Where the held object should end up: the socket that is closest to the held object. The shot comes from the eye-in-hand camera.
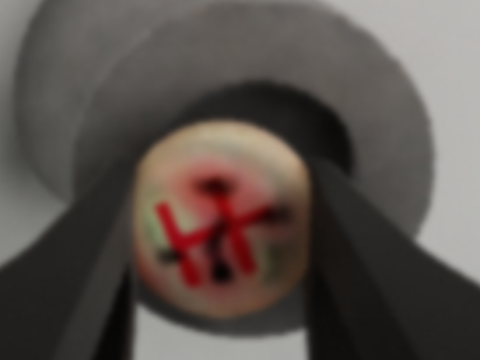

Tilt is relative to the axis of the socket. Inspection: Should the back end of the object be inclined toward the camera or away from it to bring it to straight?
The back end should be inclined 5.9° away from the camera.
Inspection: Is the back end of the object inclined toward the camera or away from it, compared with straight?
The back end is inclined 5.9° toward the camera.
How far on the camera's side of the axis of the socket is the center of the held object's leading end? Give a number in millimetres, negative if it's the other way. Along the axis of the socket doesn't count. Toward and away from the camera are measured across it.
-1.6
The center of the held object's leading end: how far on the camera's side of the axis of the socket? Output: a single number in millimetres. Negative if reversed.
-1.6
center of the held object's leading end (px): (220, 208)
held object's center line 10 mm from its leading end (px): (221, 230)
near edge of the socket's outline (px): (241, 81)
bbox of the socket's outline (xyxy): [149, 81, 359, 274]
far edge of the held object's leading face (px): (233, 291)
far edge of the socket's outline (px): (268, 274)
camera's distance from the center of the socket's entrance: 12.6 cm
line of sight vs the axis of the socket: 21.8 degrees
